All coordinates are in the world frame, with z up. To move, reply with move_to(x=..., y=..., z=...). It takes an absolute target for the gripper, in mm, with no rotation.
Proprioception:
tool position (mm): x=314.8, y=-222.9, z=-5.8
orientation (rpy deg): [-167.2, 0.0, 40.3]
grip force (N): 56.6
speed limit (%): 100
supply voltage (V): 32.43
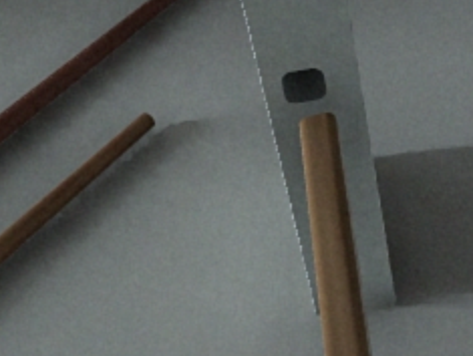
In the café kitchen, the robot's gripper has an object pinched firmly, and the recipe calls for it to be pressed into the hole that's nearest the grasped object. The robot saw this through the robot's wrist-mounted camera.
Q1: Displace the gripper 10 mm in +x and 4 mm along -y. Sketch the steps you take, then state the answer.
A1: Now at x=314.8, y=-222.9, z=-5.8
Move by x=10.0, y=-4.0, z=0.0
x: 314.8 + 10.0 = 324.8
y: -222.9 - 4.0 = -226.9
z: -5.8 + 0.0 = -5.8
=> move_to(x=324.8, y=-226.9, z=-5.8)
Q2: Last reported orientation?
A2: [-167.2, 0.0, 40.3]
